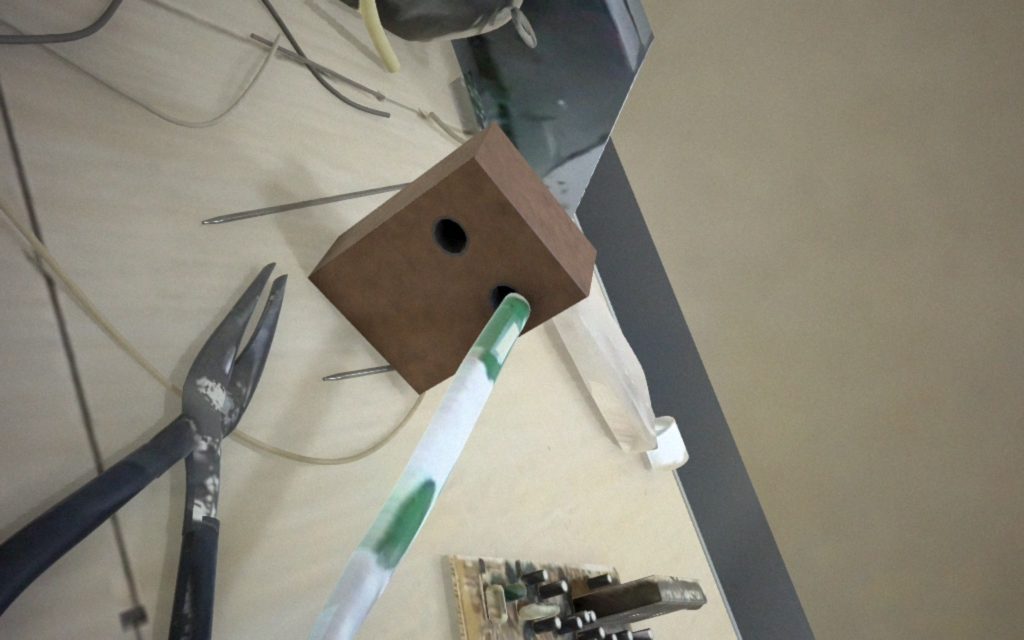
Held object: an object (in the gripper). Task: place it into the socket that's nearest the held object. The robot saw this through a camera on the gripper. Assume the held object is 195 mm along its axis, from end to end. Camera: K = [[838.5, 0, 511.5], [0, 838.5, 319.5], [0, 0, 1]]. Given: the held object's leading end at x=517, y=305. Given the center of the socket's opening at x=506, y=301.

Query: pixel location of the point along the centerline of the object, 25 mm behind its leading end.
x=493, y=348

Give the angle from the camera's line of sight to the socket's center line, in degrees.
32°

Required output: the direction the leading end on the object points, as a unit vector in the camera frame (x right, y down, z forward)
[0.32, -0.57, 0.76]

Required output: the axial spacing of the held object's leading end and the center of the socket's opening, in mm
2 mm

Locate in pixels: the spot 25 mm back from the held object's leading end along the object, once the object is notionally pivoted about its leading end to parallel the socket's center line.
x=505, y=346

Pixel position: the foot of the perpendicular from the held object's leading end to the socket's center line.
x=505, y=304

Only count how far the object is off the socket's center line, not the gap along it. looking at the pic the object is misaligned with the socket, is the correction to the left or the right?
to the left

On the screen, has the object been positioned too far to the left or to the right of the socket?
It has been positioned too far to the right.

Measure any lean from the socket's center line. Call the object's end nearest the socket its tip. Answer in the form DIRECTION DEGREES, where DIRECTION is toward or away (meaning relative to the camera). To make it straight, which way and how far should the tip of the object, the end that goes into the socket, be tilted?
away 7

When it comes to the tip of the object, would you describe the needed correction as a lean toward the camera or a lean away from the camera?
Away

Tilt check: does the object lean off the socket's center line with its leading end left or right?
Right
